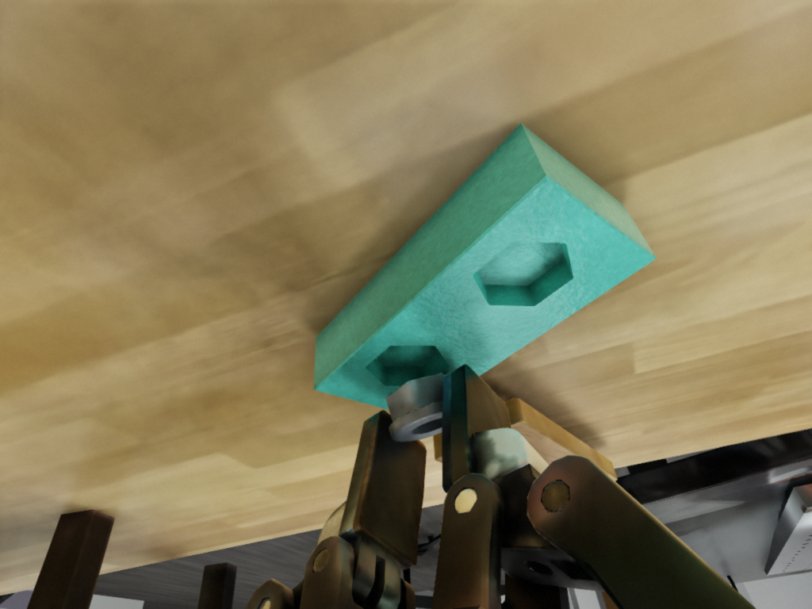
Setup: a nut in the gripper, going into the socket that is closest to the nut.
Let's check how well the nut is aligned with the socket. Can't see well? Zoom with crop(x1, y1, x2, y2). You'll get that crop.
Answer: crop(310, 300, 500, 490)
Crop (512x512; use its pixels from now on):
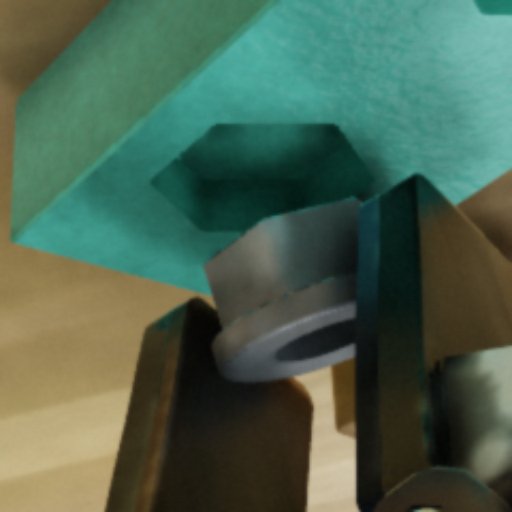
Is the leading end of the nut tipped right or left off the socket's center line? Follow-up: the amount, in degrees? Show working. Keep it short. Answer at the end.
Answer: Leading end at x=293, y=240
10 mm back along its center line: x=323, y=325
If it were straight, that would be at x=303, y=323
The difference has a component of 19.3 px right
At about 9.42 px/mm, that's 19.3 / 9.42 = 2.0 mm
Its back end leans asin(2.0 / 10) = 12° that way, so its leading end points left
Answer: 12° left
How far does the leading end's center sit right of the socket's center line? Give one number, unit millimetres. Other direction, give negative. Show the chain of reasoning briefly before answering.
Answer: Leading end at x=293, y=240, socket at x=264, y=181
Gap along the axis ≈ 4.4 mm
Pushed straight in, it lands at x=289, y=205
Its miss has a component of 22.5 px right
Scale that way ≈ 8.99 px/mm
Offset = 22.5 / 8.99 = 2.5 mm
Answer: 2.5
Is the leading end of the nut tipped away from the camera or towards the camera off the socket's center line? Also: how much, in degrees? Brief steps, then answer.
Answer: If it were straight, the nut would be seen about 61° from end-on
It's seen about 72° from end-on
Its back end leans 72 - 61 = 11° away from the camera, so its leading end points towards the camera
Answer: 11° towards
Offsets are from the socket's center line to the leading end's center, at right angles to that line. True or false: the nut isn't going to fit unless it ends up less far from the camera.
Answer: True
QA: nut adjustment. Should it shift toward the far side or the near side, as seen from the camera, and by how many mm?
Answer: Near side, 5.7 mm
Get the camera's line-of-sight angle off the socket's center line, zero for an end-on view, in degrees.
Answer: 58
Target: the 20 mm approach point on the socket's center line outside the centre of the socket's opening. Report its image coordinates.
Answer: x=282, y=353
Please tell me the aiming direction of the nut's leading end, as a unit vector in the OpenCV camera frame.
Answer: [-0.30, -0.83, 0.48]
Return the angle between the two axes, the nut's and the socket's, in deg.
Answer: 16
